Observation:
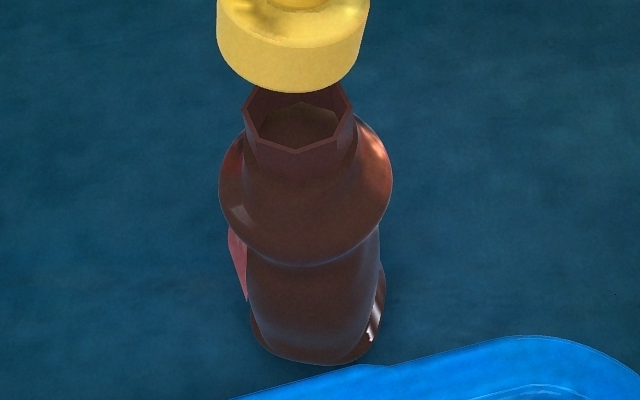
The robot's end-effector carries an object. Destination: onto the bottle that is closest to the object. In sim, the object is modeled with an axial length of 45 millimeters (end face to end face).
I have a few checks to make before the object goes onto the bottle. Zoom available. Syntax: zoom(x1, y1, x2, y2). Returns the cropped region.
zoom(140, 0, 400, 260)
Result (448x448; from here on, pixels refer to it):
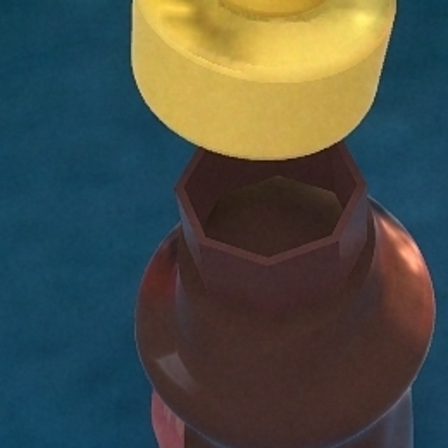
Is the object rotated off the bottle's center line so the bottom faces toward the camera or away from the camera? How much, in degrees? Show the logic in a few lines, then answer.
Bottom at (255, 71)
10 mm back along its center line: (261, 20)
If it were straight, that would be at (249, 22)
The difference has a component of 1.0 px away from the camera
At about 5.32 px/mm, that's 1.0 / 5.32 = 0.2 mm
Its top leans asin(0.2 / 10) = 1° that way, so its bottom points toward the camera
Answer: Toward, 1°
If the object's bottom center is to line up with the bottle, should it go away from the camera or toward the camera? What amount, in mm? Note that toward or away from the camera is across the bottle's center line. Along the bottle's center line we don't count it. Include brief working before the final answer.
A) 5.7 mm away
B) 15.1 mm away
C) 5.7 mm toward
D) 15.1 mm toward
Bottom at (255, 71), bottle at (271, 184)
Gap along the axis ≈ 19.4 mm
Pushed straight on, it lands at (264, 156)
Its miss has a component of 28.8 px away from the camera
Scale that way ≈ 5.06 px/mm
Offset = 28.8 / 5.06 = 5.7 mm
Answer: C
